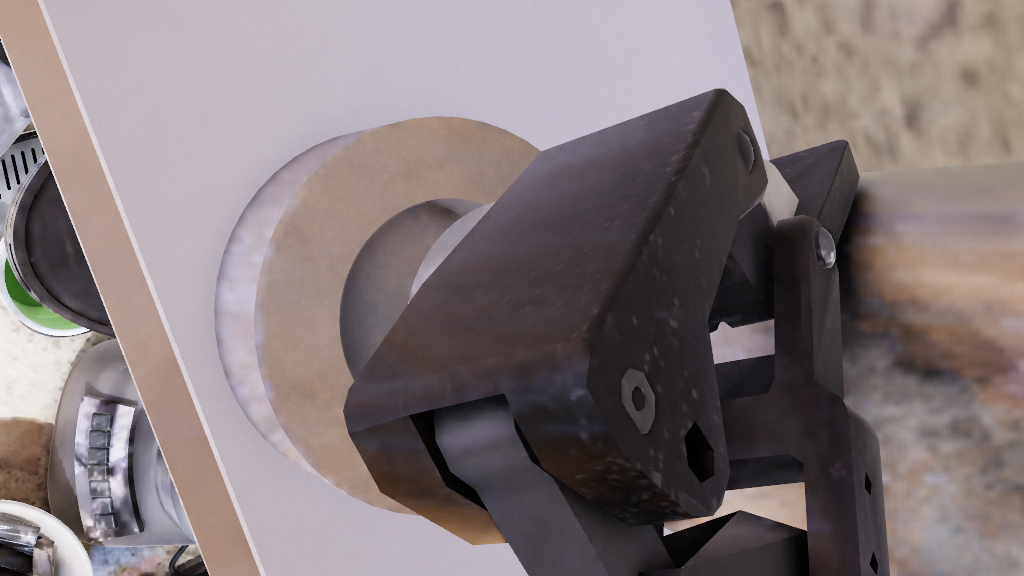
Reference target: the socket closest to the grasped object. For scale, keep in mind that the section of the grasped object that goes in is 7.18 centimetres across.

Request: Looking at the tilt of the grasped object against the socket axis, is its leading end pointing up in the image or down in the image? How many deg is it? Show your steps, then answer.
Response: Leading end at (518, 322)
50 mm back along its center line: (618, 340)
If it were straight, that would be at (619, 336)
The difference has a component of 4.1 px down in the image
At about 4.09 px/mm, that's 4.1 / 4.09 = 1.0 mm
Its tail end leans asin(1.0 / 50) = 1° that way, so its leading end points up in the image
Answer: up, 1°
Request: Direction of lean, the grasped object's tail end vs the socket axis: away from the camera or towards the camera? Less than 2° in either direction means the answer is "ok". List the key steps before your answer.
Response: If it were straight, the grasped object would be seen about 30° from end-on
It's seen about 30° from end-on
Its tail end leans 30 - 30 = 0°
Answer: ok
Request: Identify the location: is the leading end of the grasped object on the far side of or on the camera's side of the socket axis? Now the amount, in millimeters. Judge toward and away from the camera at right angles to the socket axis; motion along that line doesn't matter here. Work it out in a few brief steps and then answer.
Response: Leading end at (518, 322), socket at (452, 317)
Gap along the axis ≈ 34.5 mm
Pushed straight in, it lands at (463, 314)
Its miss has a component of 11.0 px away from the camera
Scale that way ≈ 2.85 px/mm
Offset = 11.0 / 2.85 = 3.9 mm
Answer: far side, 3.9 mm
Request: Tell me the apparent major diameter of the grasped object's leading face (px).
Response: 247 px
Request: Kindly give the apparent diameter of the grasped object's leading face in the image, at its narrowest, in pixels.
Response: 213 px
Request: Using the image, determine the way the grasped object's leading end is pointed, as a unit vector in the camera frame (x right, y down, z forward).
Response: [-0.48, -0.06, 0.87]
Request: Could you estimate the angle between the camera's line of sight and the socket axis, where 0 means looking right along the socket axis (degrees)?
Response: 27°
